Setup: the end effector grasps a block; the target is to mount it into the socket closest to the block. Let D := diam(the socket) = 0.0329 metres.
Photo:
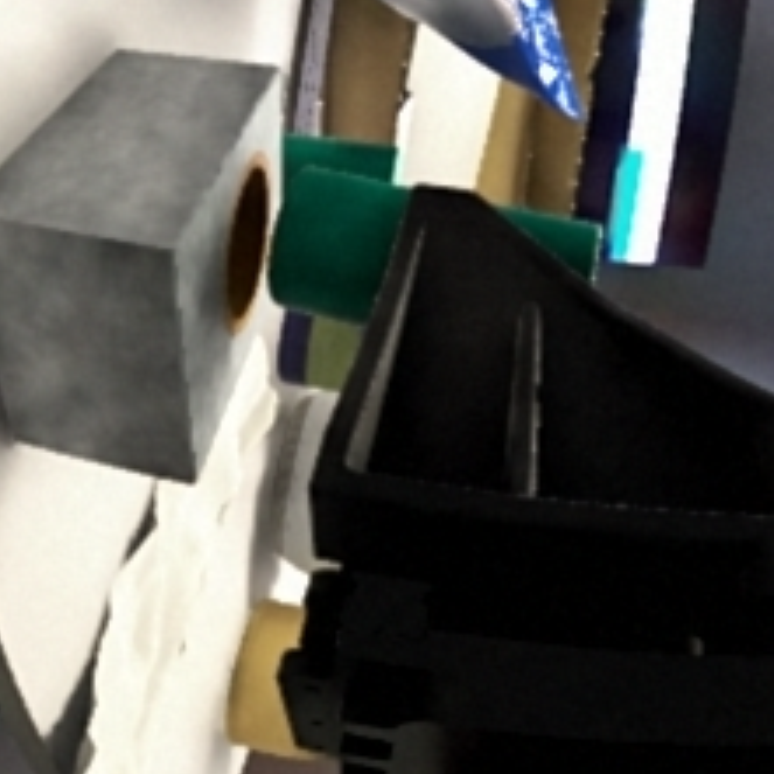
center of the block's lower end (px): x=293, y=235
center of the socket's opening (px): x=249, y=243
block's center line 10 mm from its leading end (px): x=339, y=246
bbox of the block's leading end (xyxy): [264, 165, 317, 305]
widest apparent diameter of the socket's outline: 156 px
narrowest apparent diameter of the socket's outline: 36 px
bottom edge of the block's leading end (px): x=276, y=306
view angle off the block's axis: 73°
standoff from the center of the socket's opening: 9 mm
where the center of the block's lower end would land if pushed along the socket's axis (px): x=248, y=229
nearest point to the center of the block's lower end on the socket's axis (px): x=293, y=249
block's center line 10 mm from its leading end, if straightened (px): x=341, y=242

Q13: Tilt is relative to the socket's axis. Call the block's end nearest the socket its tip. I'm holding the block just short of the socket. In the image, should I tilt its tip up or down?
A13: Down

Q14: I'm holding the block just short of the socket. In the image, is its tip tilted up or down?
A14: Up

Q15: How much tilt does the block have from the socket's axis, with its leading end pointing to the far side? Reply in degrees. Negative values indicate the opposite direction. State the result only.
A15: 6

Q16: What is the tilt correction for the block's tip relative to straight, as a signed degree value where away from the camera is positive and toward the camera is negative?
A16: -6°

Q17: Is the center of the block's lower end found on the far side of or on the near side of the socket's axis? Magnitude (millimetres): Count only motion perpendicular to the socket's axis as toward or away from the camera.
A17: Can't tell exactly from this view: somewhere between 5 mm to the near side and 9 mm to the far side. I'd look again from closer, or from another side.
